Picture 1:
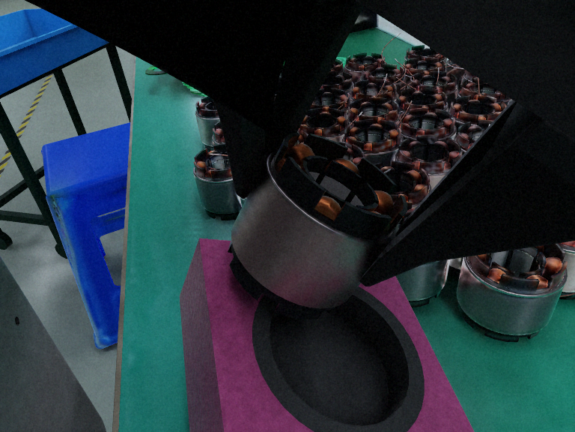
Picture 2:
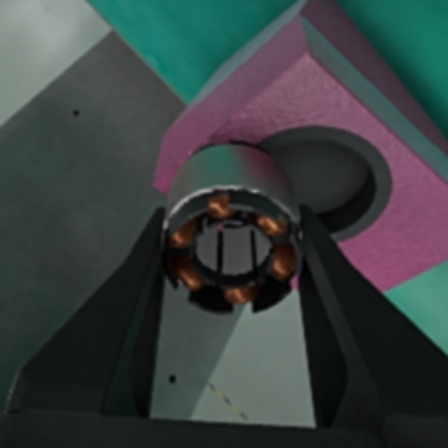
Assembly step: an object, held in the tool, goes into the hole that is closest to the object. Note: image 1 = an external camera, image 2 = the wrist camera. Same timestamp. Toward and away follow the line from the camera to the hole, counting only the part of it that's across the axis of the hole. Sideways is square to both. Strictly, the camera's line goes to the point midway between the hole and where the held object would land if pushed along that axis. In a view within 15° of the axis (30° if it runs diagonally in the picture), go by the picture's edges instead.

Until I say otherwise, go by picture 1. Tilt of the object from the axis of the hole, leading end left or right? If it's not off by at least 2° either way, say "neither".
neither
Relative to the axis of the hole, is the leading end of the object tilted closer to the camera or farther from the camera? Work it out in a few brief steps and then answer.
If it were straight, the object would be seen about 46° from end-on
It's seen about 55° from end-on
Its tail end leans 55 - 46 = 9° farther from the camera, so its leading end points closer to the camera
Answer: Closer
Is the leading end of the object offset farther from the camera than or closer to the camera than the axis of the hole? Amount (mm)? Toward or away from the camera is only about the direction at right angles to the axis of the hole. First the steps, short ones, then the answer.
Picture 1: leading end at (284, 270), hole at (341, 347)
Picture 2: leading end at (231, 189), hole at (309, 191)
Let g be the gap along the axis, d the offset away from picture 1's camera, and s the offset to the right in picture 1
s ≈ -29.0 mm
In picture 1 it looks 6.3 mm out along the axis: 0.67 g + 0.73 d + 0.11 s = 6.3
In picture 2 it looks -4.4 mm out along the axis: 0.66 g - 0.74 d + 0.13 s = -4.4
Solving: g = 6.7 mm, d = 6.8 mm
Answer: Farther, 6.8 mm
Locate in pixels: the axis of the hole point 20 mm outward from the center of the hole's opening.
(370, 311)
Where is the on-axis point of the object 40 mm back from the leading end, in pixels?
(345, 174)
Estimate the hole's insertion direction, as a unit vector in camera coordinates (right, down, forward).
[-0.36, 0.71, 0.61]
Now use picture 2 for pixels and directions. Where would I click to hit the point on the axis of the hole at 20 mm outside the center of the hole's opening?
(315, 229)
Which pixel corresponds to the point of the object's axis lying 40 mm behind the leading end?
(231, 261)
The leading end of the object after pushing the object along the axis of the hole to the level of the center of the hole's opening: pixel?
(231, 177)
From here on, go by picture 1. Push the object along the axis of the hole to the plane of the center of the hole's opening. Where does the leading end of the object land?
(277, 282)
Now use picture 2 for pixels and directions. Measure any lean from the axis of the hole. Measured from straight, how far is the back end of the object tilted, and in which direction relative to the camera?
9°, toward the camera
